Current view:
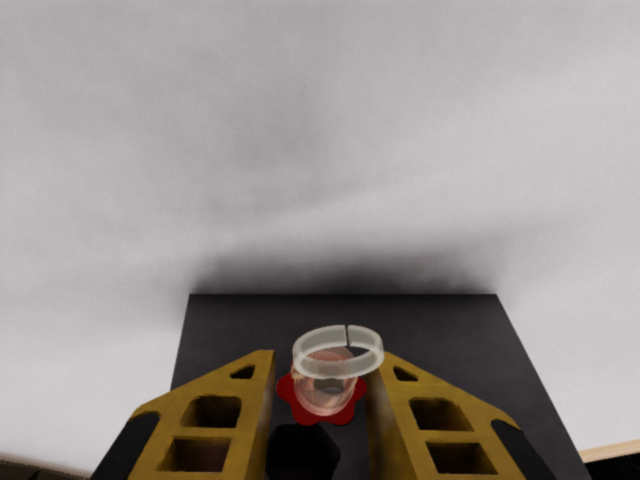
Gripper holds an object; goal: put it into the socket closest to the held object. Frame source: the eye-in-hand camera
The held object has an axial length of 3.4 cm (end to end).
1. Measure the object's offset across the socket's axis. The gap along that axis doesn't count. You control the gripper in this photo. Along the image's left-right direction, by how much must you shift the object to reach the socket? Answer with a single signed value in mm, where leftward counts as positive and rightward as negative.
+3.0 mm

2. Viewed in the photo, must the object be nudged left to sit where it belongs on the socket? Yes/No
Yes

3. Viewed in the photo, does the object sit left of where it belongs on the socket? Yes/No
No

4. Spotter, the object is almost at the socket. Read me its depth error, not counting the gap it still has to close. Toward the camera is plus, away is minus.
-6.7 mm

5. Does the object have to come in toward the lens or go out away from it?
in

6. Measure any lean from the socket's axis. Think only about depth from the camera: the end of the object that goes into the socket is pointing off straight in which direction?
Away from the camera

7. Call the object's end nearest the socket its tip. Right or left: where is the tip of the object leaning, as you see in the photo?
left
